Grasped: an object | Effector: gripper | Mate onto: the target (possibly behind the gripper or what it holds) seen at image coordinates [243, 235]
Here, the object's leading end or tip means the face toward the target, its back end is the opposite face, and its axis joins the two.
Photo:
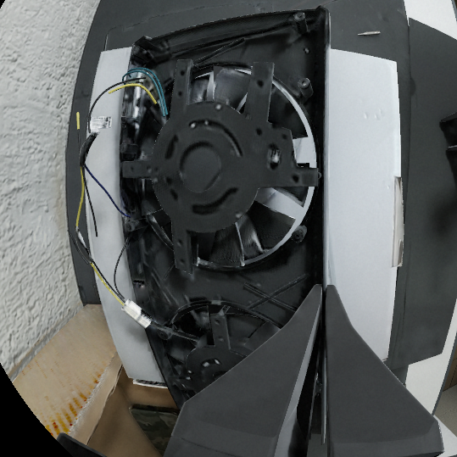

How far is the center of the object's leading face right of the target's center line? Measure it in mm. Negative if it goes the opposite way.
-8
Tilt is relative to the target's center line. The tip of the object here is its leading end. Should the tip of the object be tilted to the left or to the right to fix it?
The tip should be tilted to the left.
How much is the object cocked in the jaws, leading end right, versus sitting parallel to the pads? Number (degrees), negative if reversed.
0
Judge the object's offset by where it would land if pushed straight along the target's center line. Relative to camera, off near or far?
Far
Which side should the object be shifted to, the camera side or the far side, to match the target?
The camera side, 19 mm.
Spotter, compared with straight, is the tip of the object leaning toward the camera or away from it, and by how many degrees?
Toward the camera, 7°
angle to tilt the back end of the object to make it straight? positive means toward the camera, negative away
+7°
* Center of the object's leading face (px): (220, 279)
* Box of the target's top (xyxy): [100, 49, 400, 380]
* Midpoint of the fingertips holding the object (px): (325, 294)
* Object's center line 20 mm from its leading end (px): (200, 297)
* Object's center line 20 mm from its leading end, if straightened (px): (215, 297)
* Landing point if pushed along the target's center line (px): (223, 263)
